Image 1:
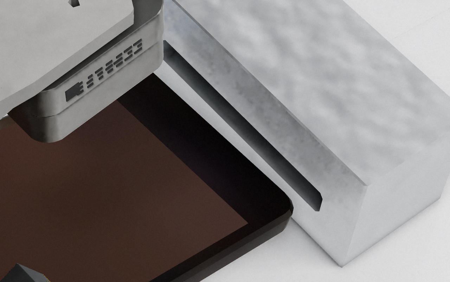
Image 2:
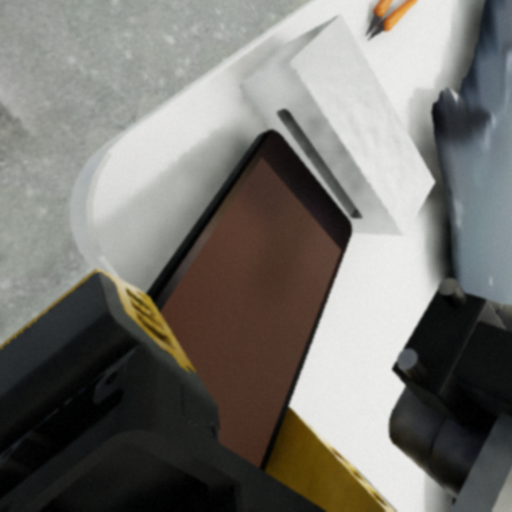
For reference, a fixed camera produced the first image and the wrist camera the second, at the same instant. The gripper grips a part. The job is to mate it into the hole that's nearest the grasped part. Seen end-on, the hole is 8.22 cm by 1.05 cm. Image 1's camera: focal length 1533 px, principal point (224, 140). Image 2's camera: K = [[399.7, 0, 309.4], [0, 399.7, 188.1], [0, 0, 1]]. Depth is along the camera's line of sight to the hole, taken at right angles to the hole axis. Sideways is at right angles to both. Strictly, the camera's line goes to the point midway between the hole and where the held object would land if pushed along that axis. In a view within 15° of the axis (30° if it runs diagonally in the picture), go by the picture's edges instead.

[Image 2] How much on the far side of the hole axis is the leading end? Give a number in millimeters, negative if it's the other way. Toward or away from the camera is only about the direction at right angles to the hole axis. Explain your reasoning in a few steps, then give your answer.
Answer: Image 2: leading end at (312, 180), hole at (322, 168)
Image 1: leading end at (215, 137), hole at (238, 123)
Let g be the gap along the axis, d the offset away from image 2's camera, and s the offset to the right in image 2
s ≈ 0.0 mm
In image 2 it looks 8.5 mm out along the axis: 0.84 g + 0.55 d = 8.5
In image 1 it looks -0.2 mm across the axis (down is positive): 0.82 d + 0.57 s = -0.2
Solving: g = 10.3 mm, d = -0.2 mm
So: -0.2
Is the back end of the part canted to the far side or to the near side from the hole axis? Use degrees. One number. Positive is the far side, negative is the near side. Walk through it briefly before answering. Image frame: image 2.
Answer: If it were straight, the part would be seen about 59° from end-on
It's seen about 49° from end-on
Its back end leans 59 - 49 = 10° to the near side, so its leading end points to the far side
So: -10
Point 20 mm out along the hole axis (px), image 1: (192, 151)
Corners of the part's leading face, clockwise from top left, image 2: (266, 132), (278, 127), (353, 222), (341, 224)
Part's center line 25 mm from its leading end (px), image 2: (296, 213)
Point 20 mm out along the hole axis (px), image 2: (302, 192)
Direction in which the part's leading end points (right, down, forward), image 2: [0.35, -0.69, 0.64]
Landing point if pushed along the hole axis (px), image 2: (322, 168)
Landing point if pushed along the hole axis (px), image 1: (238, 123)
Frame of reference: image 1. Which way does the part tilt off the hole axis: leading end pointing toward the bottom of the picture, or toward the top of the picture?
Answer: Down
